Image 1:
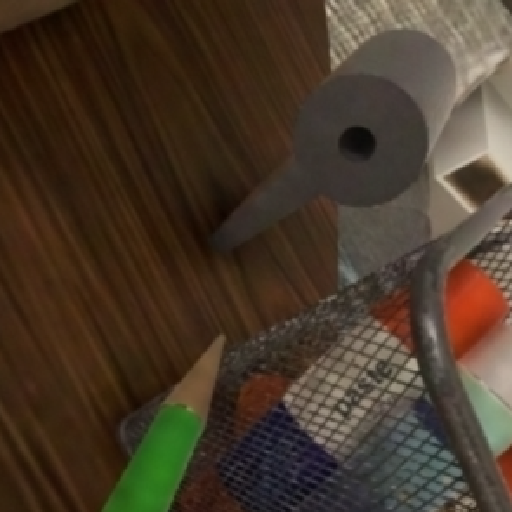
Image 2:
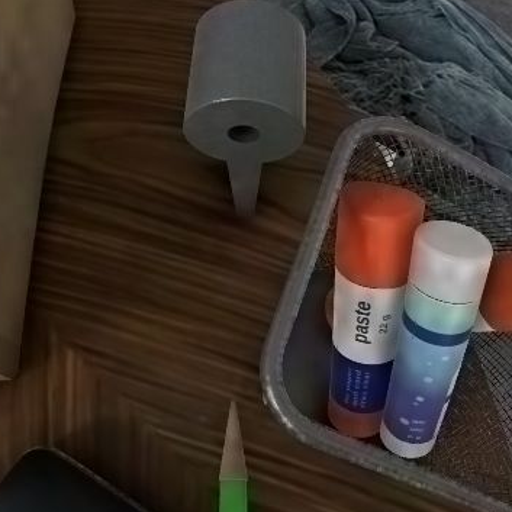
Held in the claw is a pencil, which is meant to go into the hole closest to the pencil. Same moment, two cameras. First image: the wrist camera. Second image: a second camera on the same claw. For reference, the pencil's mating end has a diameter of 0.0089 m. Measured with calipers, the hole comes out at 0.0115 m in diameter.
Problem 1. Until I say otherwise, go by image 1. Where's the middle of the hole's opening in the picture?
(356, 144)

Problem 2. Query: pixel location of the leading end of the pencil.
(222, 336)

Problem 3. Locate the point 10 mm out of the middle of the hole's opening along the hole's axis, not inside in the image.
(347, 157)

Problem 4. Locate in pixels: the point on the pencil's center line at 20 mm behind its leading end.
(189, 402)

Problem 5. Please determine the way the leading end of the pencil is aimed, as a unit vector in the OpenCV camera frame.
[0.32, -0.61, 0.73]

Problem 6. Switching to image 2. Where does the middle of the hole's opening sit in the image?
(243, 134)

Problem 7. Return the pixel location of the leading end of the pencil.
(233, 400)

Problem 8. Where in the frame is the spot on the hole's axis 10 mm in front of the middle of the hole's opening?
(242, 156)

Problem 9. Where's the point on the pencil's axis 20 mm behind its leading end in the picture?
(233, 463)

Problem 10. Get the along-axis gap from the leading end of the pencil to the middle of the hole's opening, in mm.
95.7

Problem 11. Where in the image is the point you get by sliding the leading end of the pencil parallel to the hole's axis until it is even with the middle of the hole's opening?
(250, 140)

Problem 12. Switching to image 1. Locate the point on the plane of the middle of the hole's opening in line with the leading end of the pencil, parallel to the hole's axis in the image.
(350, 158)

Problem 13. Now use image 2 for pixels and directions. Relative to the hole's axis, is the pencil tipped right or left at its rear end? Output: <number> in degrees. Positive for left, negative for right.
-4

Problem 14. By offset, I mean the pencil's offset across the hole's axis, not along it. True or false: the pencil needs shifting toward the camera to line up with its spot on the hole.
True

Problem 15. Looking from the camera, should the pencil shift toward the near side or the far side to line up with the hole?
Near side

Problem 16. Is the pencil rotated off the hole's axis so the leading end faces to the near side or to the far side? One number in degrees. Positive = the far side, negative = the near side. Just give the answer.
+7

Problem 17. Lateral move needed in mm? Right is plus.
-2.6 mm

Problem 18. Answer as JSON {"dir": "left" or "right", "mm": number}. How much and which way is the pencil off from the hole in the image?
{"dir": "right", "mm": 2.6}

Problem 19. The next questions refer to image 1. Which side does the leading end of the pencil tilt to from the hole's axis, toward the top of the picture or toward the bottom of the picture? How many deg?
2 degrees down

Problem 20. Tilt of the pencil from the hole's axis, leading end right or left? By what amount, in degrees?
8 degrees left
